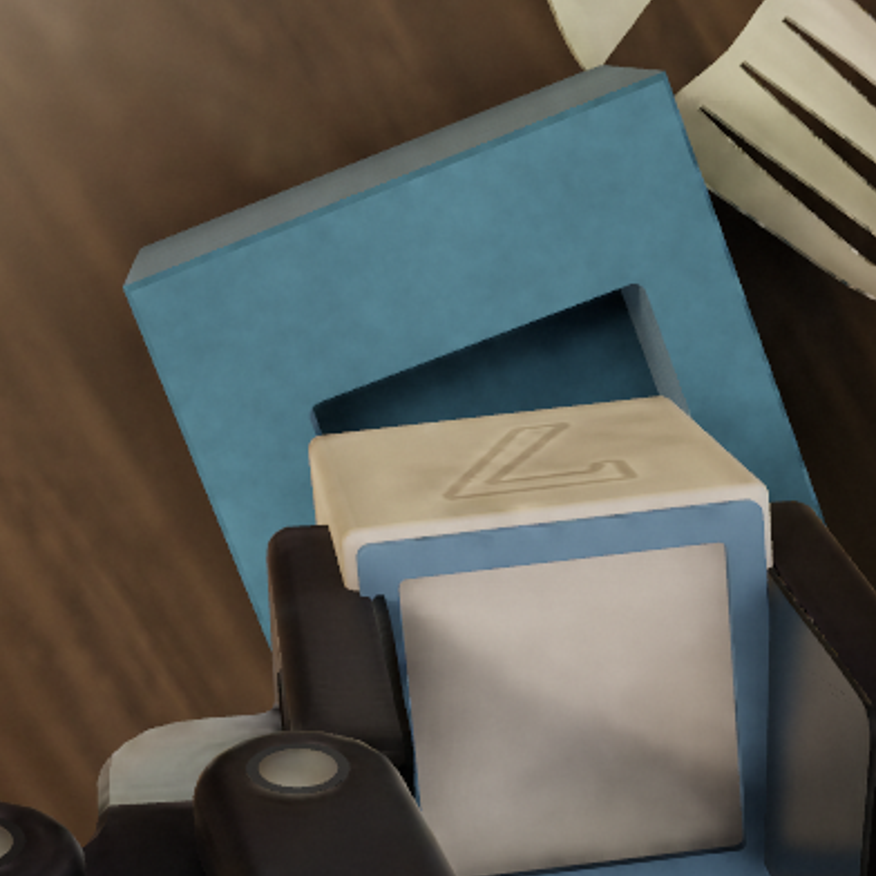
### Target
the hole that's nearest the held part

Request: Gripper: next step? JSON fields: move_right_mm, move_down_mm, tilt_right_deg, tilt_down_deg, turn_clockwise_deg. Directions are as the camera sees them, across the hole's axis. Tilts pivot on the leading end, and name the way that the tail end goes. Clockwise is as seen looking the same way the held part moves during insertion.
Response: {"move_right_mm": 6.0, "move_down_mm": -1.1, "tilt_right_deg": -3, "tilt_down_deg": -3, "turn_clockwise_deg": -15}
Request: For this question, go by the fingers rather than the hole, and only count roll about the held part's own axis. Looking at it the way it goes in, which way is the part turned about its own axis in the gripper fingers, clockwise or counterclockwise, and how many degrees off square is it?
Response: 4° counterclockwise
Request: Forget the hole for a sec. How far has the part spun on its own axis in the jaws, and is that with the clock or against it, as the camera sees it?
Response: 4 degrees against the clock
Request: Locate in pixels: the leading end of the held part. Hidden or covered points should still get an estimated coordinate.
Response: (503, 588)
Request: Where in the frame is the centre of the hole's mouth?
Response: (534, 507)
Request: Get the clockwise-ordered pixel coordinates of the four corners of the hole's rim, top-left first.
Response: (305, 408), (640, 277), (759, 604), (432, 727)
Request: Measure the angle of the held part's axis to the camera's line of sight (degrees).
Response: 20
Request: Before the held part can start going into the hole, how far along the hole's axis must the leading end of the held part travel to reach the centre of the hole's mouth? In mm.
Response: Can't tell exactly when looking along the axis: about 8 to 30 mm. A look from the side would settle it.
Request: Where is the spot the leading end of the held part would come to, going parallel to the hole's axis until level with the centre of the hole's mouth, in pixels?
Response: (470, 518)
